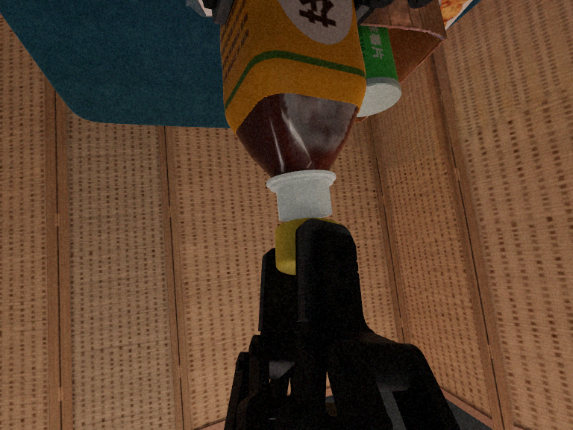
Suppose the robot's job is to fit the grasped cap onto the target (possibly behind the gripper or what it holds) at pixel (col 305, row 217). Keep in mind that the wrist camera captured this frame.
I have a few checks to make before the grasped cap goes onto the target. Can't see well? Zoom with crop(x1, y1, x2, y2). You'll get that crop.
crop(260, 170, 370, 280)
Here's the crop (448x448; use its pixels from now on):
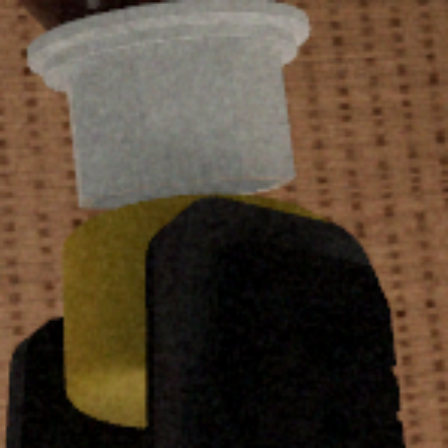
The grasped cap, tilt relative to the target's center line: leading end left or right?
Right
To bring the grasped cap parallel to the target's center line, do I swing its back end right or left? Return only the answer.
Right
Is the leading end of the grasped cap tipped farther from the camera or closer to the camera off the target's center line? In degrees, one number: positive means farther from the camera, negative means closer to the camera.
18
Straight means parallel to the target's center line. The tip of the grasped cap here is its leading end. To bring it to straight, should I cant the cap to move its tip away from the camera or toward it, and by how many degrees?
Tip toward the camera, 18°
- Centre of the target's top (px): x=184, y=193
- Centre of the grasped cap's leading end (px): x=197, y=248
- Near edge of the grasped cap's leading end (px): x=193, y=193
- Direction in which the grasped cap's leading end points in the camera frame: [-0.03, -0.91, 0.42]
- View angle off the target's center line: 84°
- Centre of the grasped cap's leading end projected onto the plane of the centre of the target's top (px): x=190, y=193
